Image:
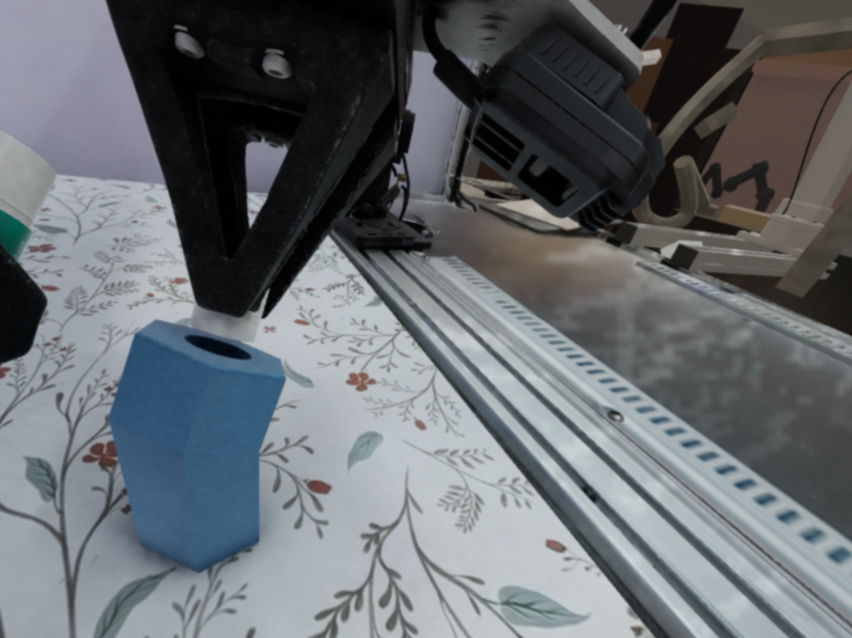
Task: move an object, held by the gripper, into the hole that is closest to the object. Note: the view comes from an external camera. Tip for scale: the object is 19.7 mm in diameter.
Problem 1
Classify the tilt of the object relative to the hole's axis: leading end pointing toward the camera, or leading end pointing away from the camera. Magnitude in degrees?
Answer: toward, 1.8°

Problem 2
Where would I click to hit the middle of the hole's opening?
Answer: (219, 347)

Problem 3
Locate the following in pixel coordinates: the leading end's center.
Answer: (223, 332)

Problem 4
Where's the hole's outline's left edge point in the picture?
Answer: (184, 336)

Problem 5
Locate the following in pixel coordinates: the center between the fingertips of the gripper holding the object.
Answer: (238, 307)

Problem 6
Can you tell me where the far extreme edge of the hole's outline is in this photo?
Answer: (221, 341)

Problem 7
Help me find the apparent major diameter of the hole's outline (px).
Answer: 70 px

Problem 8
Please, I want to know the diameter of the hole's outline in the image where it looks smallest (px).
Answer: 14 px

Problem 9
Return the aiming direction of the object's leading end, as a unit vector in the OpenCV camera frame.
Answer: [-0.31, 0.94, 0.12]

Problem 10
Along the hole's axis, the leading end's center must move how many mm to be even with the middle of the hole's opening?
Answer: 5 mm

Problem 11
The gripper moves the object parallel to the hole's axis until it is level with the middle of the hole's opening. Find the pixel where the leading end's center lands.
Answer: (218, 346)
